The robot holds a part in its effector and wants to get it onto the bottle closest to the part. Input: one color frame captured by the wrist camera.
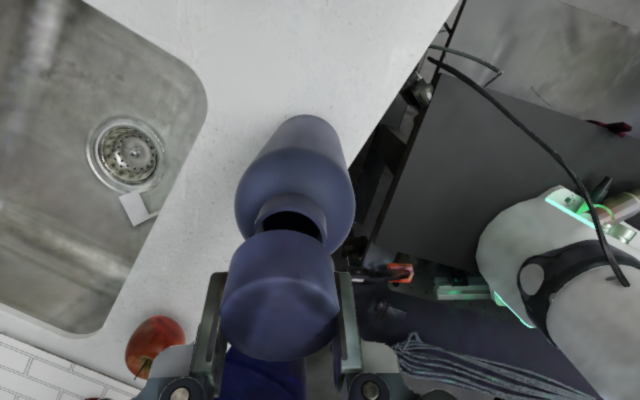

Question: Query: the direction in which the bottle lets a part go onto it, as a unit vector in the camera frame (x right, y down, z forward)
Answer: [0.00, -0.34, 0.94]
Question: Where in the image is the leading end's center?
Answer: [282, 270]
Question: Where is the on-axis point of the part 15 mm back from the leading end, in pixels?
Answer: [281, 297]
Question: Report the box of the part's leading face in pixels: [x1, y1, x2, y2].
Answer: [229, 228, 334, 306]
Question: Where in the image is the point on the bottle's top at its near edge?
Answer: [295, 207]
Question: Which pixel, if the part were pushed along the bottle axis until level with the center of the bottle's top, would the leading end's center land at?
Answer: [287, 243]
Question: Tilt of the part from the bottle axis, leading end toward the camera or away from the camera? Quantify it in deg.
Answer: toward, 10.5 degrees
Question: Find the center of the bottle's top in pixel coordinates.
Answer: [288, 242]
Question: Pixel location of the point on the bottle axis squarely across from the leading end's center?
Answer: [283, 270]
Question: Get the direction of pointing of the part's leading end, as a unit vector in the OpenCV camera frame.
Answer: [-0.06, -0.52, 0.85]
